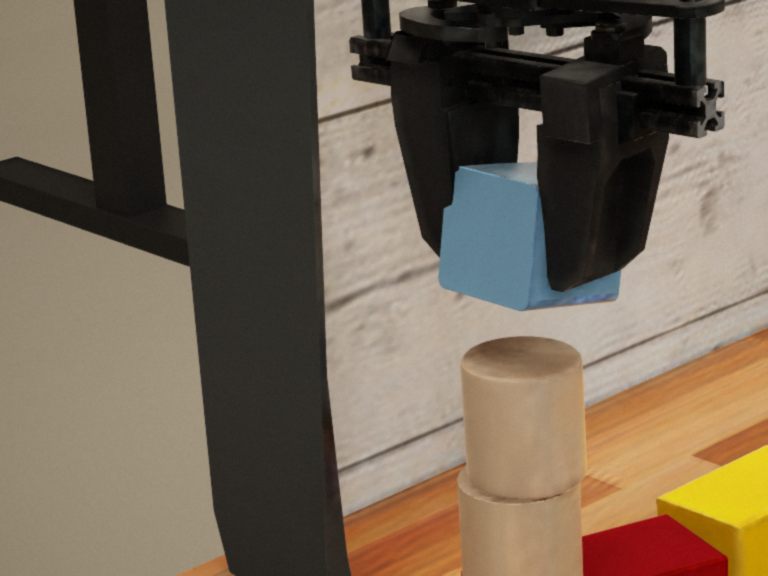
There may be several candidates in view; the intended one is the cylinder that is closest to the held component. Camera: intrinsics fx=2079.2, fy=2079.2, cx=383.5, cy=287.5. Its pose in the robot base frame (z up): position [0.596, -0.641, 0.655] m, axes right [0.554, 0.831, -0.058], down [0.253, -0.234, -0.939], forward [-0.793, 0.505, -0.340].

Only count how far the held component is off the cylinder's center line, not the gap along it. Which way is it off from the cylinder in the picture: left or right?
Right
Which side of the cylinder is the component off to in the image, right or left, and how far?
Right, 2.0 mm
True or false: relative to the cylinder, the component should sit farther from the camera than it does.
True
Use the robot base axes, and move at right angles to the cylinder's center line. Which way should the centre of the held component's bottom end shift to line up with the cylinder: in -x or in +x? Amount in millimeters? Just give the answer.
-x, 2.7 mm
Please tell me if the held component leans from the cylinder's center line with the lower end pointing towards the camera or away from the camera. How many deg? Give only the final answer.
Towards, 9 deg
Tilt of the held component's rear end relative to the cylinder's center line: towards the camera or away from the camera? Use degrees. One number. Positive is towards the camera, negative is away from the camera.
-9
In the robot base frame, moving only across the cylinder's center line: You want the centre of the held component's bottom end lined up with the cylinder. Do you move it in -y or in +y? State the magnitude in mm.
-y, 0.5 mm
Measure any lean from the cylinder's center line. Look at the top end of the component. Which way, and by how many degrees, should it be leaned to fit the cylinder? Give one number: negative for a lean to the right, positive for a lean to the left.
+7°
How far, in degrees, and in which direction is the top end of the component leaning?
7° to the right
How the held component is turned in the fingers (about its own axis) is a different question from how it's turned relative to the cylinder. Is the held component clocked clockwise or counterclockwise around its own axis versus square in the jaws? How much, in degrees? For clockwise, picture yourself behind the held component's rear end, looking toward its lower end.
Clockwise, 7 deg
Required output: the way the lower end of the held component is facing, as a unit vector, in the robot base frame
[0.05, -0.19, -0.98]
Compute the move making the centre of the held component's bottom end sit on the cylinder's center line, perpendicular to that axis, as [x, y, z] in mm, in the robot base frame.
[-2.7, -0.5, 0.0]
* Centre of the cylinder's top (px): [520, 355]
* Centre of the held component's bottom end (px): [527, 295]
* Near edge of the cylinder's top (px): [521, 379]
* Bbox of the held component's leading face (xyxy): [437, 278, 617, 313]
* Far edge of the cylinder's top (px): [520, 333]
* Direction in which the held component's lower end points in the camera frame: [-0.07, 0.98, 0.20]
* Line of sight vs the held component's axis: 79 deg
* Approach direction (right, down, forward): [0.06, 0.94, 0.34]
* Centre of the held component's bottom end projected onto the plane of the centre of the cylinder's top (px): [529, 358]
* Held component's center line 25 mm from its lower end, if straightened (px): [523, 191]
